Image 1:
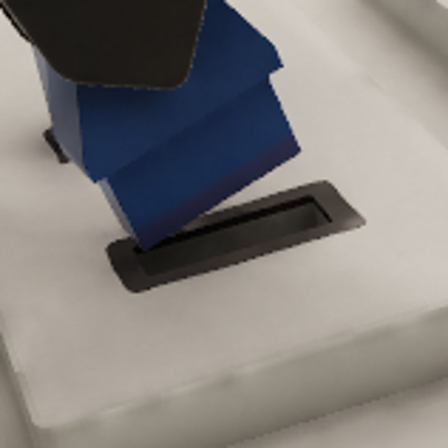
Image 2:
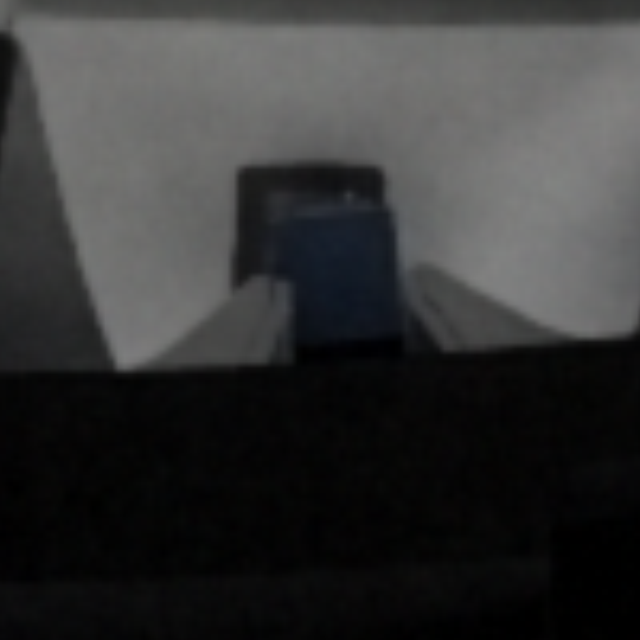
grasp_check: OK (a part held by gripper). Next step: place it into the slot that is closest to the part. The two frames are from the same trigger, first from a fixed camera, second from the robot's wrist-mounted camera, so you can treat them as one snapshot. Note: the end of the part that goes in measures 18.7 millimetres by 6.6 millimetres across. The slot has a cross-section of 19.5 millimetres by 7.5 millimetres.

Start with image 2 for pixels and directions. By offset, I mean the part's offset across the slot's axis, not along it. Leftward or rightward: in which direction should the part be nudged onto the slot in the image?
Leftward

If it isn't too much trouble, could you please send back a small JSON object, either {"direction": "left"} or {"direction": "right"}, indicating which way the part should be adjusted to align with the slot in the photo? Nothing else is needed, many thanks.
{"direction": "left"}

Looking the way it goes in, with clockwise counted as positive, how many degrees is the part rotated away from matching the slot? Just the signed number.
-8

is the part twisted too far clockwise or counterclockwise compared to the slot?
counterclockwise

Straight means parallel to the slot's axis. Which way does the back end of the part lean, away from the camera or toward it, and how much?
Toward the camera, 13 degrees.

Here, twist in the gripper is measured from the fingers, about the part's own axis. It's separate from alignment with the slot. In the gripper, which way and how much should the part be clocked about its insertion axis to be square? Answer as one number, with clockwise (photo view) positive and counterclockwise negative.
3°

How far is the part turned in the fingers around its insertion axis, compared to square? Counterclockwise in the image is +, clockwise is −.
3°
